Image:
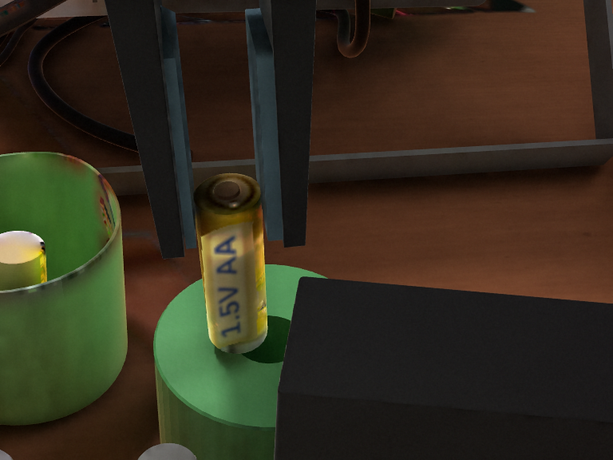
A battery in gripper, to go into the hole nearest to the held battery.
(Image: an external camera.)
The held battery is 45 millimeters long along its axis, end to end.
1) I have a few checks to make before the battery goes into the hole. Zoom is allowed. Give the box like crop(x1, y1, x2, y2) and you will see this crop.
crop(70, 120, 390, 440)
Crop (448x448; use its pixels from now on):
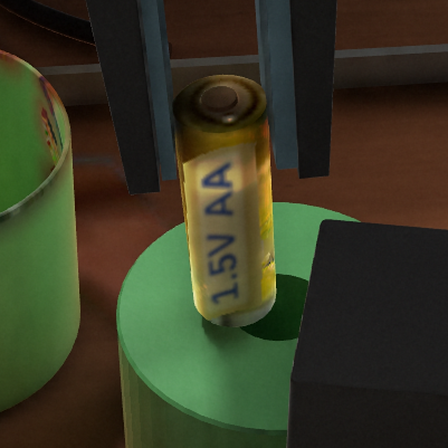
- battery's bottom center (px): (235, 296)
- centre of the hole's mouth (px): (277, 304)
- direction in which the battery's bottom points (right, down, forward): [0.00, 0.73, 0.68]
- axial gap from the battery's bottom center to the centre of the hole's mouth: 3.8 mm
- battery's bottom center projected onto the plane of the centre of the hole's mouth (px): (234, 312)
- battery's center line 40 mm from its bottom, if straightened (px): (238, 111)
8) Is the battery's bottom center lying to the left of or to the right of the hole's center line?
left
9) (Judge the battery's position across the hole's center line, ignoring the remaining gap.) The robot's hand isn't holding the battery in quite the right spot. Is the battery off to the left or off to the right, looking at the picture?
It's off to the left.
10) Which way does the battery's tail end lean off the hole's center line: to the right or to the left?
left
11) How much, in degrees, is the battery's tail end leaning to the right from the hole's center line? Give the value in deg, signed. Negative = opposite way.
-4
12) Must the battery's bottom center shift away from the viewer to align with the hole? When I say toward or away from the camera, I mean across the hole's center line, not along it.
yes
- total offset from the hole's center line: 7.7 mm
